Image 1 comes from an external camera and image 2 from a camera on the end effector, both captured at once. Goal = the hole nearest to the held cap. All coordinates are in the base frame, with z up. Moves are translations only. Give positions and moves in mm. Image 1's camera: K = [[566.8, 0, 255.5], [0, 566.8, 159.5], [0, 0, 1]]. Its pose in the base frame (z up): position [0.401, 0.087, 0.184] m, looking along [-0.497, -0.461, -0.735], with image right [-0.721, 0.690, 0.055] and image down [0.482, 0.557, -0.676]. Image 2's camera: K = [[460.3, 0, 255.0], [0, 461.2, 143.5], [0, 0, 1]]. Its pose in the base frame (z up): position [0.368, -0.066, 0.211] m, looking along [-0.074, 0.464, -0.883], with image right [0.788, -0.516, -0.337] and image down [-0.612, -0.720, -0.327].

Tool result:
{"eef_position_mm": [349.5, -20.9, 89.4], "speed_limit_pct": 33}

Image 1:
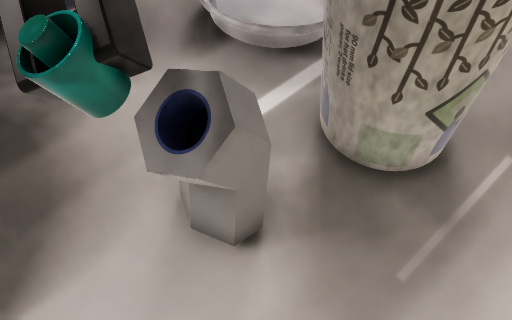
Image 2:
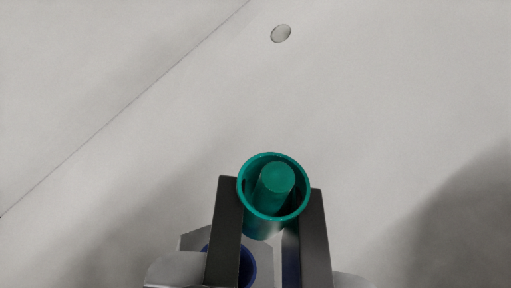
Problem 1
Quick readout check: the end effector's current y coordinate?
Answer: -20.9 mm
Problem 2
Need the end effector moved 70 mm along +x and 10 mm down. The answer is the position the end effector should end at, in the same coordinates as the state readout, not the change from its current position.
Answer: [419.5, -20.9, 79.4]
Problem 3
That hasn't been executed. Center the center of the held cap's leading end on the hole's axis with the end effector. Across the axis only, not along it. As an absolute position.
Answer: [348.4, -19.7, 90.4]
